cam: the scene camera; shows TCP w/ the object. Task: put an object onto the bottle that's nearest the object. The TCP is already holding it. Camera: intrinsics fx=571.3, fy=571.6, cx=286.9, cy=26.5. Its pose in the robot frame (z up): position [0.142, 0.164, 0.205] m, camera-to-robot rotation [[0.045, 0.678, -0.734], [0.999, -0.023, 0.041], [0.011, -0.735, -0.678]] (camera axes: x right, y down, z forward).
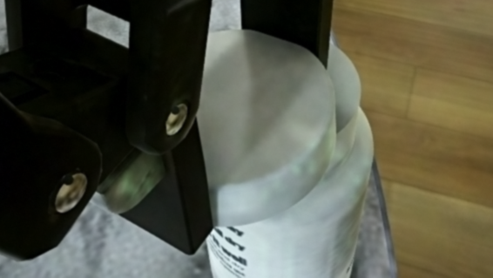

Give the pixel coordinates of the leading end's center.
(234, 135)
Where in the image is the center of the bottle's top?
(282, 83)
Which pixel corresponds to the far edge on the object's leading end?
(235, 65)
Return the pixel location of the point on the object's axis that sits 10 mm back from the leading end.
(228, 106)
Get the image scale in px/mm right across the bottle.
3.9
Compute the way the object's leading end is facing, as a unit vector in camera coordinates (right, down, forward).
[0.06, 0.76, 0.64]
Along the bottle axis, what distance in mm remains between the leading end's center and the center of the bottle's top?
2.6 mm
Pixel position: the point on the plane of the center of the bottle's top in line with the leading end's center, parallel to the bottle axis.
(234, 142)
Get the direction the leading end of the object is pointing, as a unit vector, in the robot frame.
[0.05, 0.07, -1.00]
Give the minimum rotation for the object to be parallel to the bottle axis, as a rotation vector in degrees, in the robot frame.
[-4, 3, 0]
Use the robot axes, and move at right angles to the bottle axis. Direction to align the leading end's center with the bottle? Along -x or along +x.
-x
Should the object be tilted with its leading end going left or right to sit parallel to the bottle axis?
Left
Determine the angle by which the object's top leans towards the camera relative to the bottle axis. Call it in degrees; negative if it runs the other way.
-3
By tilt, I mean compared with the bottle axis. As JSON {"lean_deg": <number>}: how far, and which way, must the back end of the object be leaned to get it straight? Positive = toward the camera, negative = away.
{"lean_deg": 3}
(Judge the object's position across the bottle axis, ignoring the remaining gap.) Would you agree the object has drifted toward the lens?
Yes
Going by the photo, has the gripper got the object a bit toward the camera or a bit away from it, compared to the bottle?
A bit toward the camera, 17.5 mm.
